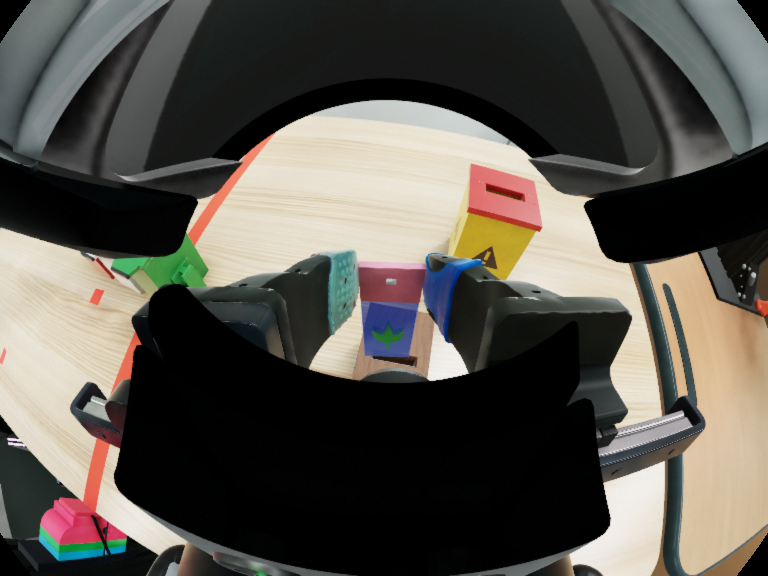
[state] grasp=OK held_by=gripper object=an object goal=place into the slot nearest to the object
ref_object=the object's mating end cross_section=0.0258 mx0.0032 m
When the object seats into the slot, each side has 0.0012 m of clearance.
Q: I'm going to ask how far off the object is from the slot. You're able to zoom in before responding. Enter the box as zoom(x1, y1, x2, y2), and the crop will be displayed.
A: zoom(320, 260, 490, 430)
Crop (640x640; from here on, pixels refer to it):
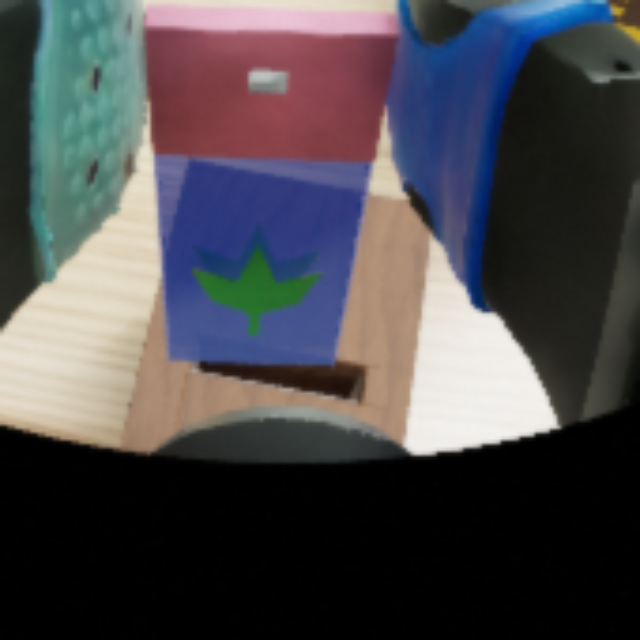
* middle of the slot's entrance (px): (278, 369)
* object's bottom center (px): (251, 355)
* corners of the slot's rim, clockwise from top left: (197, 335), (365, 367), (360, 402), (189, 370)
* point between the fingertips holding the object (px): (269, 1)
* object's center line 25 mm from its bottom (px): (256, 273)
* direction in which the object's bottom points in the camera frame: [-0.02, 0.62, 0.78]
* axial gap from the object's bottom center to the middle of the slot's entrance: 15.8 mm
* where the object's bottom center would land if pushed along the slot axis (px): (245, 387)
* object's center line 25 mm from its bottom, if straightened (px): (263, 290)

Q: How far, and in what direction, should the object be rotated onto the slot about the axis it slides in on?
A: 9 degrees clockwise

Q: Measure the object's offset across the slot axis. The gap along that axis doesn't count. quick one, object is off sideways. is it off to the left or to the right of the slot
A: to the left

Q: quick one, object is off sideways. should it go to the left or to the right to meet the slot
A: to the right

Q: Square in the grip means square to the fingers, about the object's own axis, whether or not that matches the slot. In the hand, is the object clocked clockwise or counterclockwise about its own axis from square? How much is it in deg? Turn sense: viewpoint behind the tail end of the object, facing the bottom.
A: 0 degrees

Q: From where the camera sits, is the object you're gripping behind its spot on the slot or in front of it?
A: In front

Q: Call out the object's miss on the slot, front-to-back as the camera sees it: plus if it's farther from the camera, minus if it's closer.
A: -4.5 mm

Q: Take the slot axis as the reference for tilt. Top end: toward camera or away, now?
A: away

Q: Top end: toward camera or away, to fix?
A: toward

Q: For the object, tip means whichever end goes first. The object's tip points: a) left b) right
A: b

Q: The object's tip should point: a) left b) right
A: a

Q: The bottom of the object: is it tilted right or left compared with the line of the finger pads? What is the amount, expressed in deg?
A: 2 degrees left
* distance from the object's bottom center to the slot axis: 6.5 mm
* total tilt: 7 degrees
